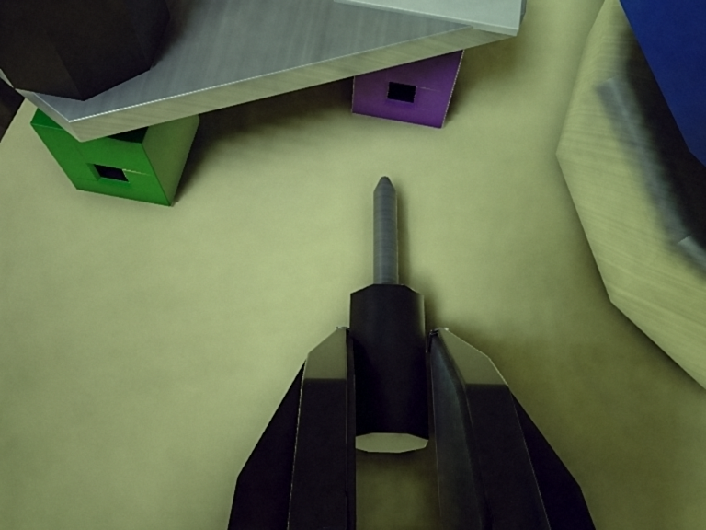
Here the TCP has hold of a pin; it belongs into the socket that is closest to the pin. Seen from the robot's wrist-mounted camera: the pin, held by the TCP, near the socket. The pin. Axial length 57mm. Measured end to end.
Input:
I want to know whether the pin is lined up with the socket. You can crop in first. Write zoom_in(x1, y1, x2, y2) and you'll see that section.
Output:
zoom_in(270, 80, 570, 380)
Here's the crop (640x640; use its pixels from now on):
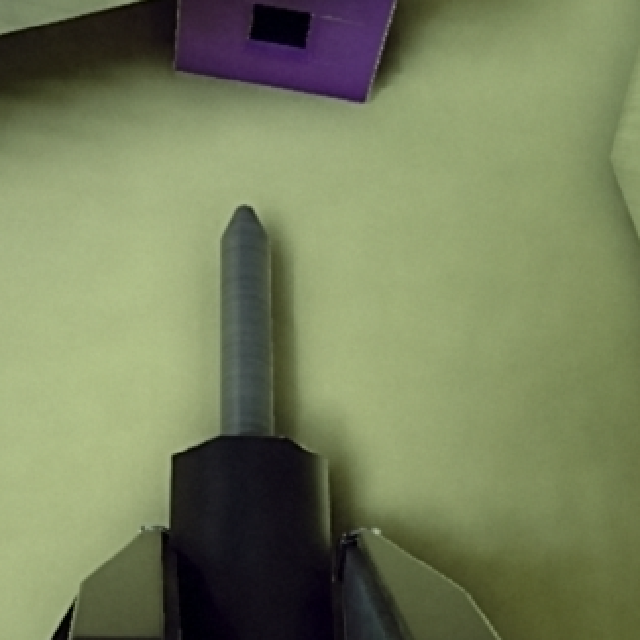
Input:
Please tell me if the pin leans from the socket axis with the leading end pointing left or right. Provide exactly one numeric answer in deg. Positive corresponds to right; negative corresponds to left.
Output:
-9.5
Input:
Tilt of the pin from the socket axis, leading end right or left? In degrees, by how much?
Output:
left, 9.5°
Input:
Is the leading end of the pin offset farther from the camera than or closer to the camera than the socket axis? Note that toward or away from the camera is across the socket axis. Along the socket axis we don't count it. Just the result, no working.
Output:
farther
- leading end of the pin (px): (244, 208)
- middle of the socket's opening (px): (279, 30)
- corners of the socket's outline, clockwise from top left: (252, 6), (311, 15), (305, 53), (248, 44)
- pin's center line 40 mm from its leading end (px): (247, 578)
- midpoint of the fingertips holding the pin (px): (245, 588)
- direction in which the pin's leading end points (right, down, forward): [0.02, -0.88, 0.48]
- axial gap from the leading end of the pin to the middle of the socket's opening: 20.9 mm
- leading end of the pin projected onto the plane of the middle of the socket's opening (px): (276, 44)
